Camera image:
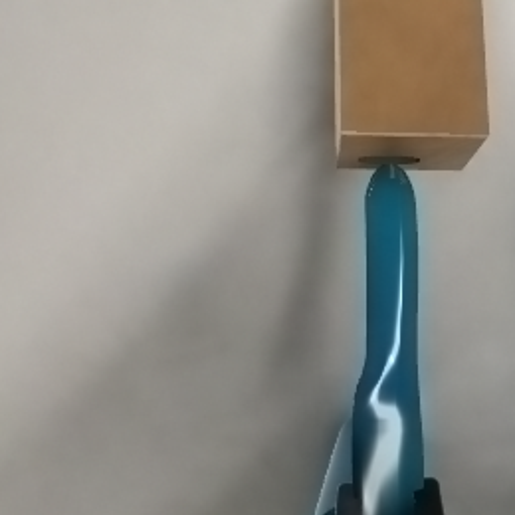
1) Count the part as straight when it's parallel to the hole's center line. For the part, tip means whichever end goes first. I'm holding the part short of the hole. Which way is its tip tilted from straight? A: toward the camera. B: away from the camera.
A
